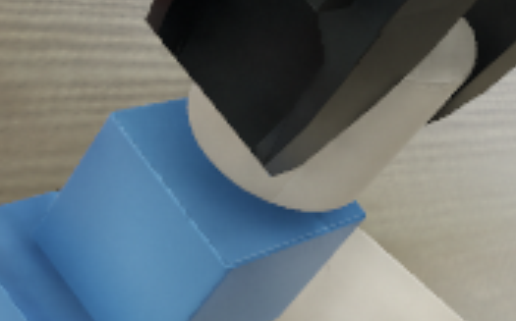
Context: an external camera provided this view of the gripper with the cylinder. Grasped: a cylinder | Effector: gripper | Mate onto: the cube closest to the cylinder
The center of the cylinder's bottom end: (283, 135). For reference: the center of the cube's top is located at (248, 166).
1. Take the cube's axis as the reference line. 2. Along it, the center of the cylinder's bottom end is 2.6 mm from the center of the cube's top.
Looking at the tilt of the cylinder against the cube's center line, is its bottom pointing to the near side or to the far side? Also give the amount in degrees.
0 degrees
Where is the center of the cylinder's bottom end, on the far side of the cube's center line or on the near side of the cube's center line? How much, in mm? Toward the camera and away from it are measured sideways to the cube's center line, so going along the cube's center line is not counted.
Far side, 7 mm
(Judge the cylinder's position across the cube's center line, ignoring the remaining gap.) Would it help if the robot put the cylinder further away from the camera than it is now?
No
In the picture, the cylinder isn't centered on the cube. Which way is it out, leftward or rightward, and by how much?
Rightward, 1 mm
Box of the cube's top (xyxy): [106, 79, 371, 269]
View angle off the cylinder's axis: 49 degrees
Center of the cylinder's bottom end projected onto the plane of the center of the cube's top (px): (275, 146)
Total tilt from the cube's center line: 1 degree
